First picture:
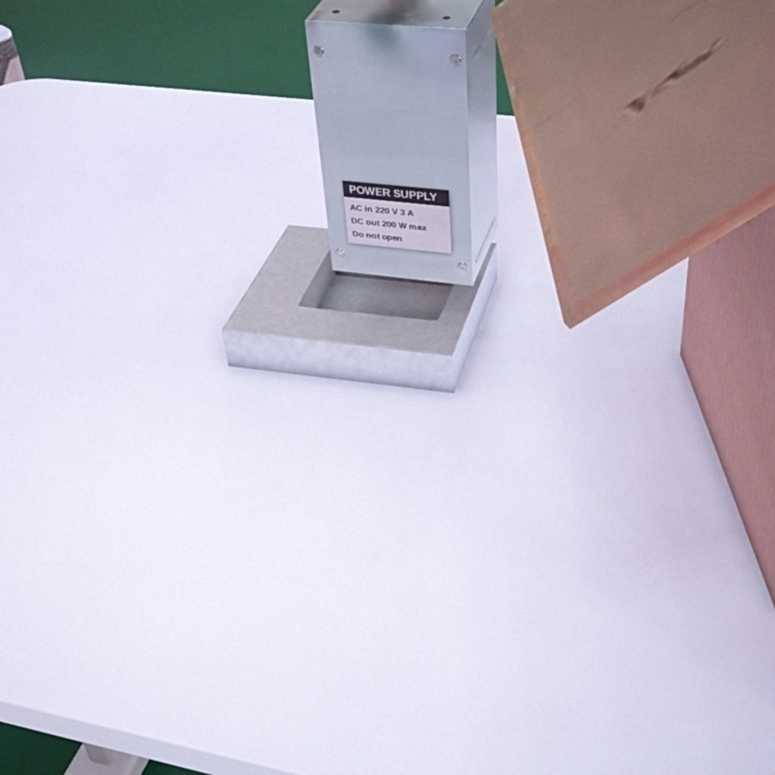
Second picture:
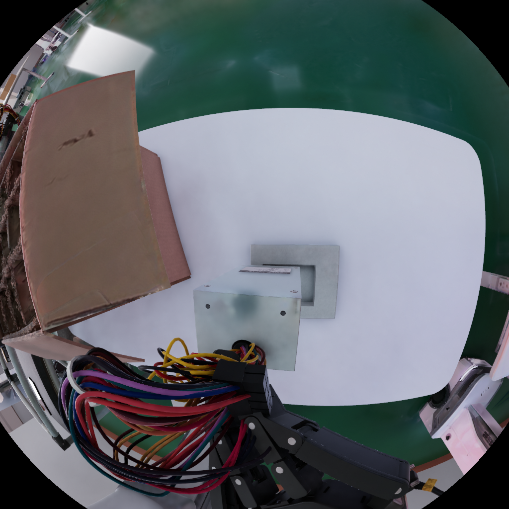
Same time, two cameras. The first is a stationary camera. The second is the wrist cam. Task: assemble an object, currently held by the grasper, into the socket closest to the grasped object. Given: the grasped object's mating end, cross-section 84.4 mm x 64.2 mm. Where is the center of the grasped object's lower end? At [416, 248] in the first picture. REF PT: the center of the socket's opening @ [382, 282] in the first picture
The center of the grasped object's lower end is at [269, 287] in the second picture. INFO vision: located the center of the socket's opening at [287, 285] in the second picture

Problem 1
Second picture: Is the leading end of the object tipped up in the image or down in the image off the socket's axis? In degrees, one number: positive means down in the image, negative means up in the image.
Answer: 0
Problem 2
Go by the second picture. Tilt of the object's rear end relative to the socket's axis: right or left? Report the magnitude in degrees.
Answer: 0°
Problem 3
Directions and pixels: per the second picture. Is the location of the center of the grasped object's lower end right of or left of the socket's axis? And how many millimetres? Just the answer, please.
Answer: 24.4 mm left
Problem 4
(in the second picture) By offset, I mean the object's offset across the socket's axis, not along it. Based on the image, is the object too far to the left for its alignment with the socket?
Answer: Yes
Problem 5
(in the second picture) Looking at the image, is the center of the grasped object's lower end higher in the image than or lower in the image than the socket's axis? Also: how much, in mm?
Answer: 3.2 mm higher
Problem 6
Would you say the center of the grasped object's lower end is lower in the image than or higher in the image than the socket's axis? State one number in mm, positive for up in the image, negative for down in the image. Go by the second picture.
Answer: 3.2
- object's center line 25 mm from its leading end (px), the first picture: [414, 211]
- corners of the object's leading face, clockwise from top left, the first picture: [365, 213], [498, 226], [472, 285], [332, 270]
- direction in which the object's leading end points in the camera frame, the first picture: [0.07, 0.78, 0.62]
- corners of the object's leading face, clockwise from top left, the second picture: [242, 264], [299, 266], [297, 309], [242, 305]
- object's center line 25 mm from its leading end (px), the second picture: [267, 291]
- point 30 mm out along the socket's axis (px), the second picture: [286, 290]
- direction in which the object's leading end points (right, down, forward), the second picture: [0.20, -0.09, 0.98]
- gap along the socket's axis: 28.9 mm
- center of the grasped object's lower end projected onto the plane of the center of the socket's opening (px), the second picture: [272, 283]
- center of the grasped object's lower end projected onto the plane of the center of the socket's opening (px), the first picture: [419, 288]
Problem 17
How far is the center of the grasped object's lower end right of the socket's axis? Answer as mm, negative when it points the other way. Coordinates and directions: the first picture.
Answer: 22.2
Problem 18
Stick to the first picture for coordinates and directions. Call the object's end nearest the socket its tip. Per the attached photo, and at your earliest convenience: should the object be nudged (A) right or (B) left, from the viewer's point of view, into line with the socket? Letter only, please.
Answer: B
